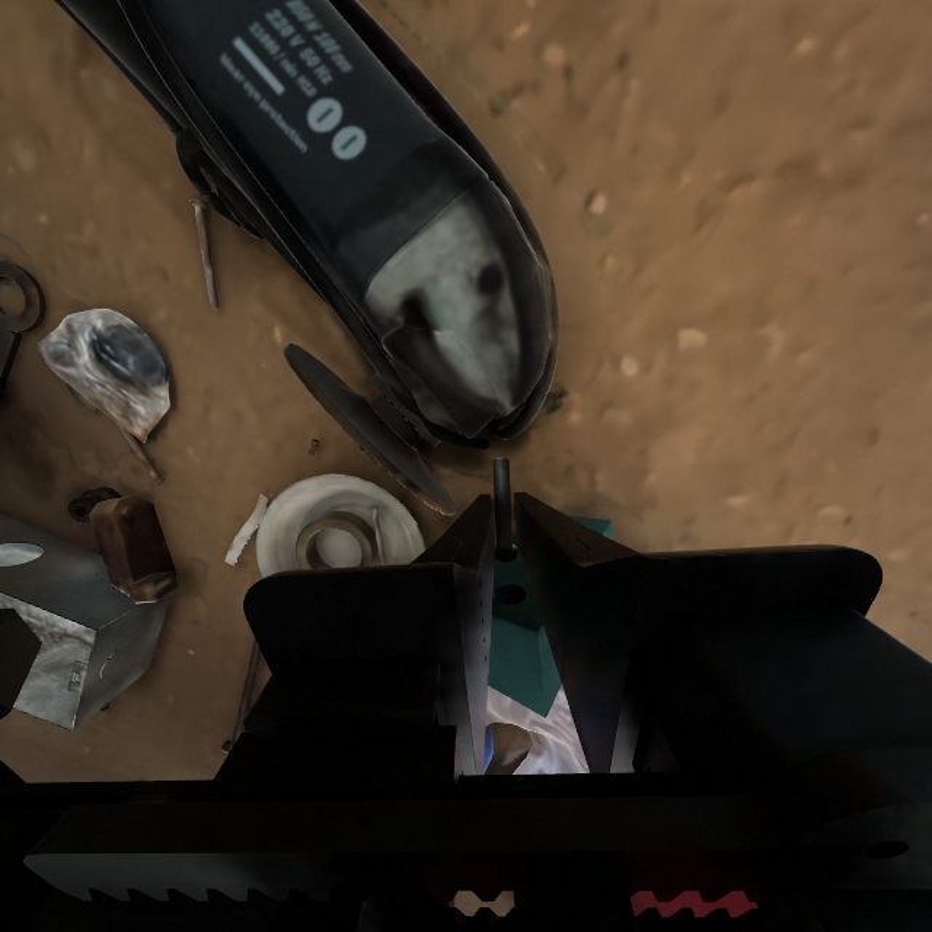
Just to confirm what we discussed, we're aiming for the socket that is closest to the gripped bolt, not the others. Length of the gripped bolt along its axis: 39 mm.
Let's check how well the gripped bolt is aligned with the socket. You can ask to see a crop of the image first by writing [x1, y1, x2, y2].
[380, 450, 600, 670]
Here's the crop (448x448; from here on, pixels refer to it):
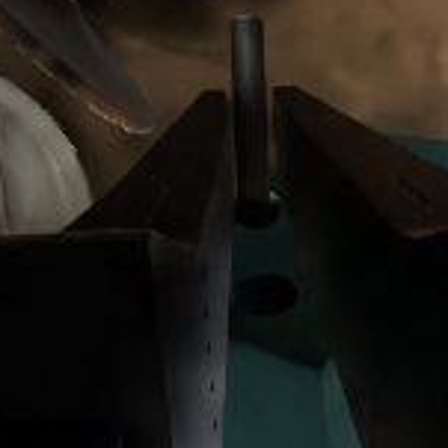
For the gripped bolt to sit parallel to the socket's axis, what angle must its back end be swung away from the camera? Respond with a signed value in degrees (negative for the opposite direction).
1
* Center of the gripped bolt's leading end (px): [255, 222]
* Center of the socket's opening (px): [263, 293]
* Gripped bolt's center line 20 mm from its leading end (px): [250, 120]
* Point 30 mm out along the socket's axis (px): [246, 145]
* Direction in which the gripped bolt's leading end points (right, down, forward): [0.06, 0.98, 0.20]
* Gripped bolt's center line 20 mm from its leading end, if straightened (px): [243, 120]
